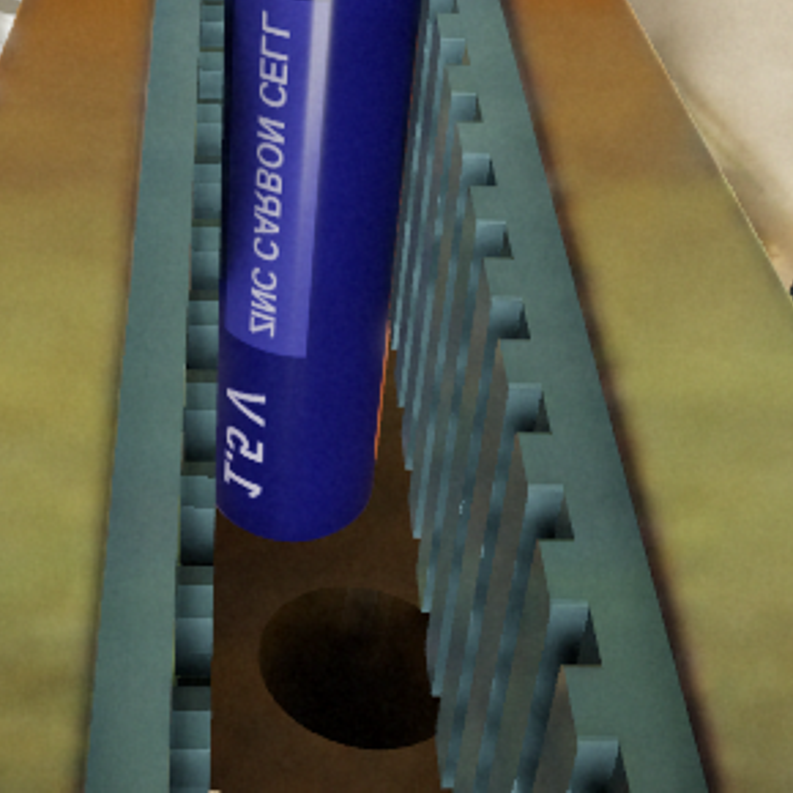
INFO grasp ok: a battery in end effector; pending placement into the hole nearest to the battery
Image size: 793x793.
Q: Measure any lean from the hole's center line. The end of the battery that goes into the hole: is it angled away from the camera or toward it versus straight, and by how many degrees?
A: Away from the camera, 7°
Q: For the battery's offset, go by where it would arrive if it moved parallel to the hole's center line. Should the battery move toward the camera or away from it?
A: toward
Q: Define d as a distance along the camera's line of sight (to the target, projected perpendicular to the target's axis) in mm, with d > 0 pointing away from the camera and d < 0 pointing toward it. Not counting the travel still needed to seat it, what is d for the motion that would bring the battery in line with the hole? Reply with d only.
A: -6.4
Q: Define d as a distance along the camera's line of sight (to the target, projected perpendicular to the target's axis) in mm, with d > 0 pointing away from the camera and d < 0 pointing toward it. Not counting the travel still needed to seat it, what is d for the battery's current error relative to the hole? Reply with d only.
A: 6.4
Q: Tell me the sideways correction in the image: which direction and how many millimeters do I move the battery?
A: Right, 6.5 mm
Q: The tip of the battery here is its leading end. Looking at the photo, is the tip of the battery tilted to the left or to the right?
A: To the right.
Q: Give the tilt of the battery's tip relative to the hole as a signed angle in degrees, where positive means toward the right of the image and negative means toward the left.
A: +4°
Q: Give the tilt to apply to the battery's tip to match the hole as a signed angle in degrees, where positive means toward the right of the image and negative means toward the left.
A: -4°
